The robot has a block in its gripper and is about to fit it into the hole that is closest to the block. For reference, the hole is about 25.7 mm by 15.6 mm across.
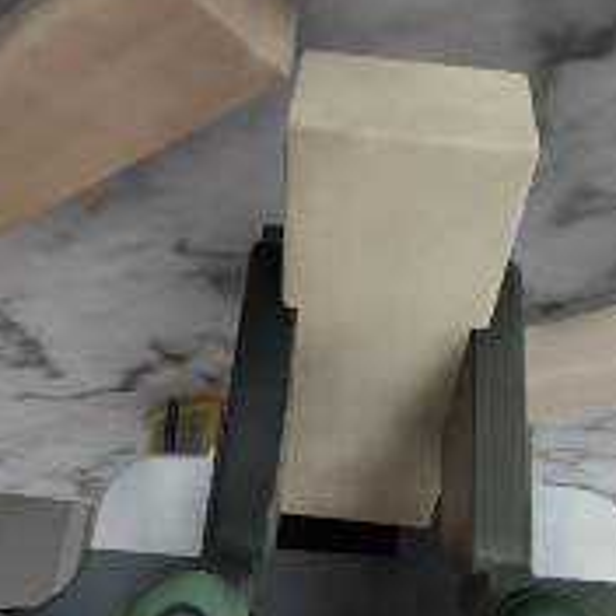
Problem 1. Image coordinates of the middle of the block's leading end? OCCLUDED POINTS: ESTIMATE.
(356, 481)
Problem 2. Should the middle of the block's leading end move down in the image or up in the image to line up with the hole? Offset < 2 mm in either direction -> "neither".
down
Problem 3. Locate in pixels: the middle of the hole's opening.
(341, 505)
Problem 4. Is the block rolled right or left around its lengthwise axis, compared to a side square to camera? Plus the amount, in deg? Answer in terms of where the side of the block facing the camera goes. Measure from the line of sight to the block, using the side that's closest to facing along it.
right, 4 degrees
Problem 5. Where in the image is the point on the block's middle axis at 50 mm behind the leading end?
(388, 271)
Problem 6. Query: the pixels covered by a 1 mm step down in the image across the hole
5.9
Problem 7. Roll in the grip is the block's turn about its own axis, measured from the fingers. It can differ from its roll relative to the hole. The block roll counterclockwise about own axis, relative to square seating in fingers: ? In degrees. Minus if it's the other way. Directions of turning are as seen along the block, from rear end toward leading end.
-2
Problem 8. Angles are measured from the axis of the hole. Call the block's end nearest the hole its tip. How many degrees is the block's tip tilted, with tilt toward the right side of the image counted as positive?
-2°
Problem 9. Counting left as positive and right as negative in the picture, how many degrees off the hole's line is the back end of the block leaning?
-2°
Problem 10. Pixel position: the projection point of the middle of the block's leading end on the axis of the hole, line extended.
(342, 496)
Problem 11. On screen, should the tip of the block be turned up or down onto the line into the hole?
up
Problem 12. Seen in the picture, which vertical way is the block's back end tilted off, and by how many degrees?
Up, 16°
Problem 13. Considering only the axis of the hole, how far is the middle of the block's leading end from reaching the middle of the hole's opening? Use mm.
Unclear when looking along the axis: probably 1 to 16 mm. A side view would settle it.
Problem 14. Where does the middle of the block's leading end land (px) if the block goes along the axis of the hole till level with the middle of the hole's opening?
(354, 491)
